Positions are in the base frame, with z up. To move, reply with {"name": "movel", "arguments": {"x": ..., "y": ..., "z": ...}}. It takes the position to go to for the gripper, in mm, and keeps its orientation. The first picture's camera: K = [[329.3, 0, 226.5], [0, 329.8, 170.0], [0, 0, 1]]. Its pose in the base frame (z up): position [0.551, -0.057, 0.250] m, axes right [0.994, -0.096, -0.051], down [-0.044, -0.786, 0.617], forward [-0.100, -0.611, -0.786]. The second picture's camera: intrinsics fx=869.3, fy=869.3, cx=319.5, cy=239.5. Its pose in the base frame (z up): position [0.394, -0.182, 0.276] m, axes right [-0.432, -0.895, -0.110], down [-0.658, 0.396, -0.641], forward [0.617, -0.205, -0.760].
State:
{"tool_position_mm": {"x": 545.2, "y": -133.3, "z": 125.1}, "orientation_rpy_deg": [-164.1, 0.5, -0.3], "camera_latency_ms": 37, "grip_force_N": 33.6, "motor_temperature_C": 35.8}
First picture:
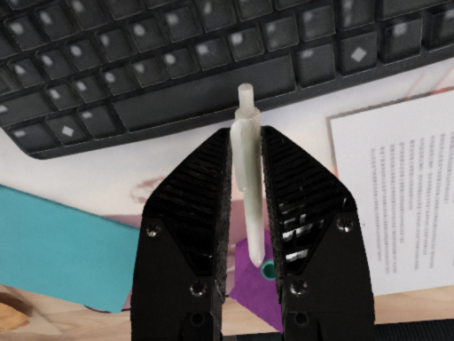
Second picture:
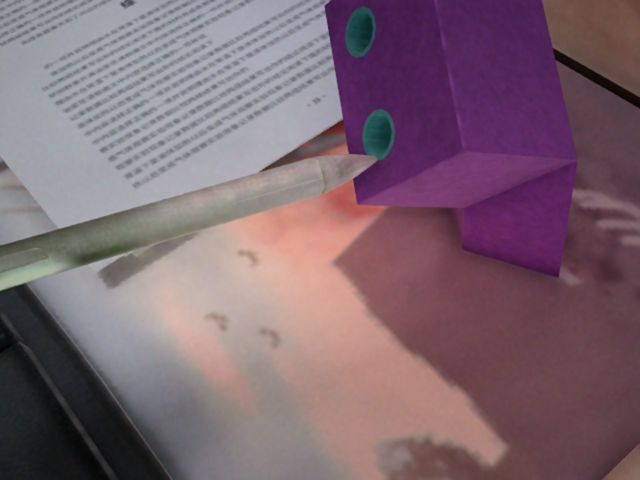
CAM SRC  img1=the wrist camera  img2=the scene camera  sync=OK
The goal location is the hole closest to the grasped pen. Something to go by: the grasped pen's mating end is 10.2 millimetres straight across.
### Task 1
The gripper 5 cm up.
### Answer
{"name": "movel", "arguments": {"x": 545.2, "y": -133.3, "z": 175.1}}

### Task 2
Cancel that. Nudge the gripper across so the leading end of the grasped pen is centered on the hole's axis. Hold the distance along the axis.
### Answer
{"name": "movel", "arguments": {"x": 554.3, "y": -134.2, "z": 126.6}}
